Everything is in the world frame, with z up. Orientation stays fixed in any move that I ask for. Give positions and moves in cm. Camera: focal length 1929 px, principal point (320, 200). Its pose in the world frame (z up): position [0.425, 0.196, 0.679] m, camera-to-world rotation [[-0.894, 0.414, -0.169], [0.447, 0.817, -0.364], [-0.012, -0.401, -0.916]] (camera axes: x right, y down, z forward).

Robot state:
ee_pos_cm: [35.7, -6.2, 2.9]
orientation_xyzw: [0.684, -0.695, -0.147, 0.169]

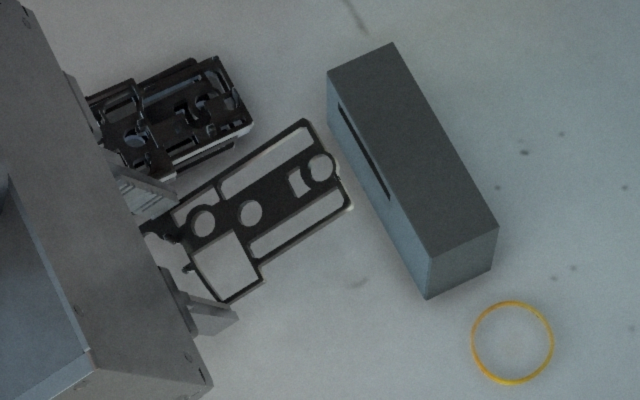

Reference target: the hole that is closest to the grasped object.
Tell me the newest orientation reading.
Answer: [0.684, -0.695, -0.147, 0.169]
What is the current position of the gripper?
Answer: [35.7, -6.2, 2.9]
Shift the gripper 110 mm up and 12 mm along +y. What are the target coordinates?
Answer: [35.7, -5.0, 13.9]
